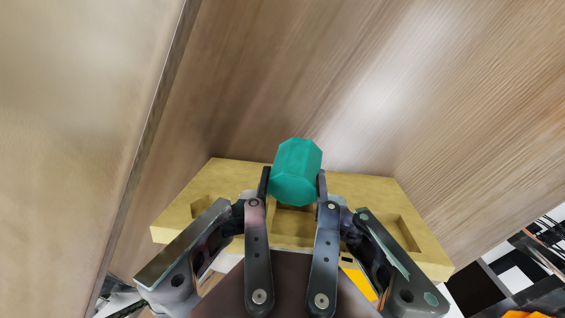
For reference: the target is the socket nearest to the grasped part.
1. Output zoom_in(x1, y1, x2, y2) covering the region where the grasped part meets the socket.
zoom_in(230, 120, 400, 290)
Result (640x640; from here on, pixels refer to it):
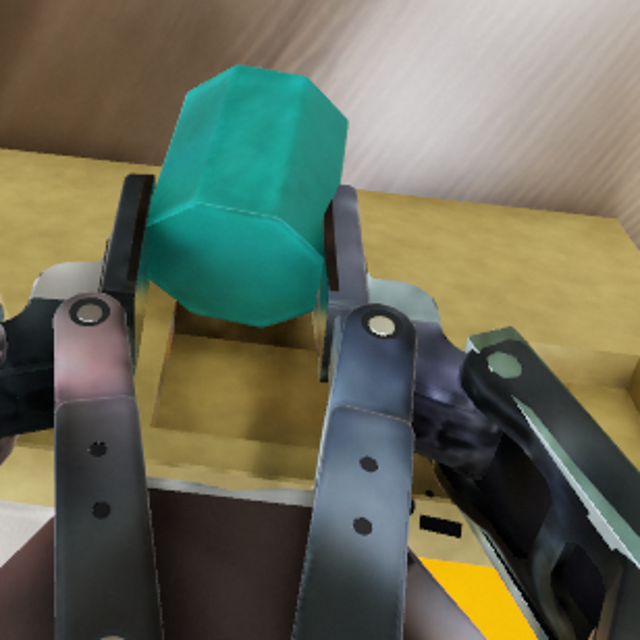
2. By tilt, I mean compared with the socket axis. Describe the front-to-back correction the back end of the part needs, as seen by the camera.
Leaning away from the camera
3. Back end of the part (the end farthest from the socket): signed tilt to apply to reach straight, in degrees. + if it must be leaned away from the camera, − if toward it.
20°
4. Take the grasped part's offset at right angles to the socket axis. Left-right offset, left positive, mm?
5.4 mm
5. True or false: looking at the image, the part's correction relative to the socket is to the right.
True
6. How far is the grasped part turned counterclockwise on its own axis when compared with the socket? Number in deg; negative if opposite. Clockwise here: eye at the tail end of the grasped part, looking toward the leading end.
-5
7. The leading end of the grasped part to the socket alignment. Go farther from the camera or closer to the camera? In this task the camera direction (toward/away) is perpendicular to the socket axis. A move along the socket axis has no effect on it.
Closer
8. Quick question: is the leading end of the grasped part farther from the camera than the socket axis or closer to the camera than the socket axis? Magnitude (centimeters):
Farther, 1.69 cm
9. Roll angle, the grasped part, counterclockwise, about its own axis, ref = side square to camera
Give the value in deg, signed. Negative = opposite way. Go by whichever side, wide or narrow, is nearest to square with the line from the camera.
-4
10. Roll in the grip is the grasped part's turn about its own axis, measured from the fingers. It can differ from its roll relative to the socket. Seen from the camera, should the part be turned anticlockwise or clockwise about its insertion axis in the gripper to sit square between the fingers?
Anticlockwise
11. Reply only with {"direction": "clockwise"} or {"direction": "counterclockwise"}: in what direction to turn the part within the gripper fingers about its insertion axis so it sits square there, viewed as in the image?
{"direction": "counterclockwise"}
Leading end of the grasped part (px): (243, 247)
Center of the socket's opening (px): (252, 367)
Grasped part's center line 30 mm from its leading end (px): (255, 159)
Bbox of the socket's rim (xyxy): [150, 298, 346, 452]
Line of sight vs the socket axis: 50°
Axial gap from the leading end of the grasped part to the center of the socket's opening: 2.04 cm
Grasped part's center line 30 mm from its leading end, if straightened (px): (257, 130)
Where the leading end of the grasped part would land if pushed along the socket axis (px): (234, 318)
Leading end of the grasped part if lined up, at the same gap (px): (262, 292)
